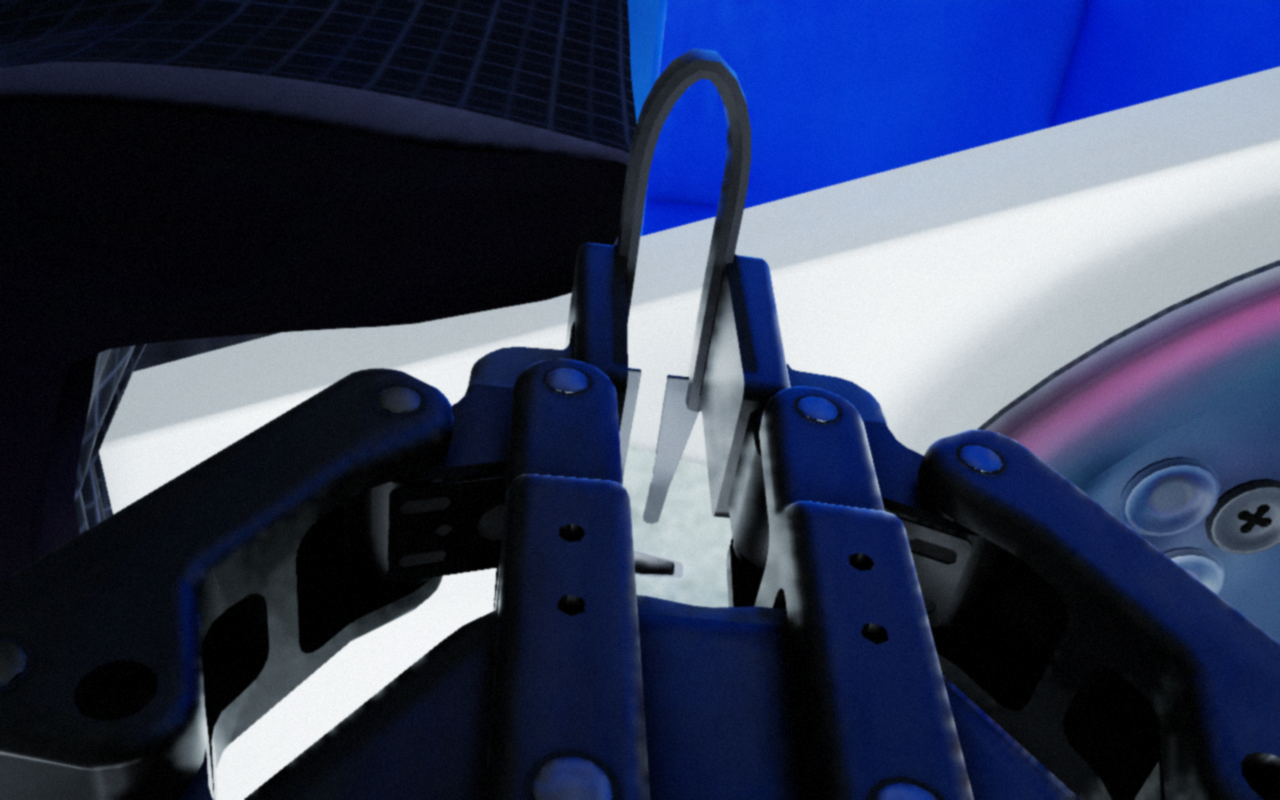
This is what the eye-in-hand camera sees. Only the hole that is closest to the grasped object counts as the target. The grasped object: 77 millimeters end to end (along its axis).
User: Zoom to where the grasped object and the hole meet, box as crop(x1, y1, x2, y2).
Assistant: crop(370, 250, 840, 720)
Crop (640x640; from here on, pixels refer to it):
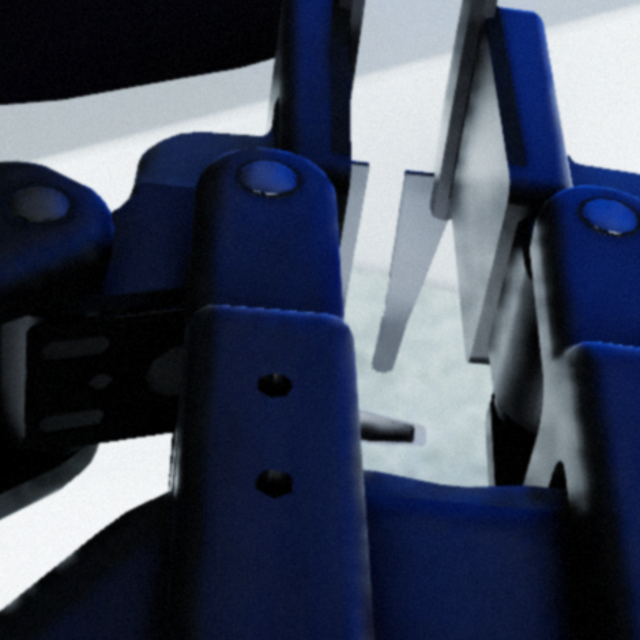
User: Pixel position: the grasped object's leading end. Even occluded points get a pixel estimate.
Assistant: x=354, y=366
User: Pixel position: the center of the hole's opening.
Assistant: x=349, y=423
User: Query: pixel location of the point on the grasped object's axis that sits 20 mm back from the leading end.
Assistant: x=377, y=227
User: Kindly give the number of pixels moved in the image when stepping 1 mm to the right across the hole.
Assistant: 7.8
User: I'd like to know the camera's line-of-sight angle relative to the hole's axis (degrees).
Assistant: 50
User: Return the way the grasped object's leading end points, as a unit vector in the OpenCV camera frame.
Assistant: [-0.14, 0.87, 0.48]
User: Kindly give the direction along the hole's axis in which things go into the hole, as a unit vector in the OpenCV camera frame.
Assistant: [-0.25, 0.81, 0.54]
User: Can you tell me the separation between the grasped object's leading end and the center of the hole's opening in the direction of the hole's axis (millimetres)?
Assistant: 10.3
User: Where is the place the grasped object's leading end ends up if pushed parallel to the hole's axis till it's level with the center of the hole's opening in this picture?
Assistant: x=334, y=427
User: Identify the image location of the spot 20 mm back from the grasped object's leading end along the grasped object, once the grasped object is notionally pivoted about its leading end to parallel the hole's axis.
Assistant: x=397, y=237
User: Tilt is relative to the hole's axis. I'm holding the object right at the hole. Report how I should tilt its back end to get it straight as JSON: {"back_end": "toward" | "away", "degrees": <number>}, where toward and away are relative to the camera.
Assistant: {"back_end": "toward", "degrees": 3}
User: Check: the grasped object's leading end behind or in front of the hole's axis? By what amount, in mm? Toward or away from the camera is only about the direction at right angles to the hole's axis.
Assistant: 1.7 mm in front
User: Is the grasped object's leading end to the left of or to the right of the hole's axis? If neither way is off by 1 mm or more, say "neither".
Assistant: left
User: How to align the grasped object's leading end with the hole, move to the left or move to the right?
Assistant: right
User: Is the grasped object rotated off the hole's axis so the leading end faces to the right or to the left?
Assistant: right
